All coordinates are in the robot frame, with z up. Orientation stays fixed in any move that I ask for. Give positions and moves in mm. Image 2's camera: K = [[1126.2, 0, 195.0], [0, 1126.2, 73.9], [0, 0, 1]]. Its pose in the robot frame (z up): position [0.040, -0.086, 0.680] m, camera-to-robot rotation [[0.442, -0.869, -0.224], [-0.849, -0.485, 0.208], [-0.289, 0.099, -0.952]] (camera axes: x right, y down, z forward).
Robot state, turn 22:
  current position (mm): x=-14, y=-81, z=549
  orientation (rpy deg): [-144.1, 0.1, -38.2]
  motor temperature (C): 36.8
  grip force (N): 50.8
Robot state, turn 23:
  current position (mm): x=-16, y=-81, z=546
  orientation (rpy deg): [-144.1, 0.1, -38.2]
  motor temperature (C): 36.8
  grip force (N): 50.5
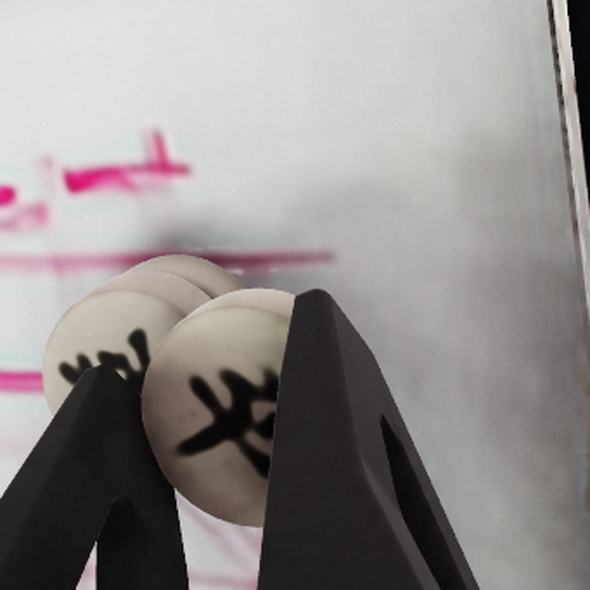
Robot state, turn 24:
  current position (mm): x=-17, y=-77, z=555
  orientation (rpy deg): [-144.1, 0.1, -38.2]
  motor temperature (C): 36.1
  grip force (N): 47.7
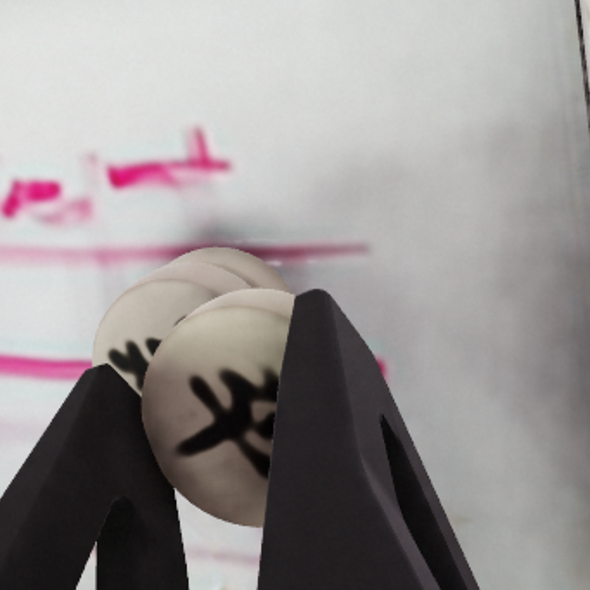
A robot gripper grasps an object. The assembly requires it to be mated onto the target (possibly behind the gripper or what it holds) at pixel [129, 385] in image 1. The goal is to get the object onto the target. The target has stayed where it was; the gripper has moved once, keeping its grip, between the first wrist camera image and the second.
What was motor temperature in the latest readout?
36.1 C

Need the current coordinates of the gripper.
x=-17, y=-77, z=555

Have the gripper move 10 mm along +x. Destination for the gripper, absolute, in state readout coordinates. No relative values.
x=-7, y=-77, z=555

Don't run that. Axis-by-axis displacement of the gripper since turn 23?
x=-1, y=4, z=9
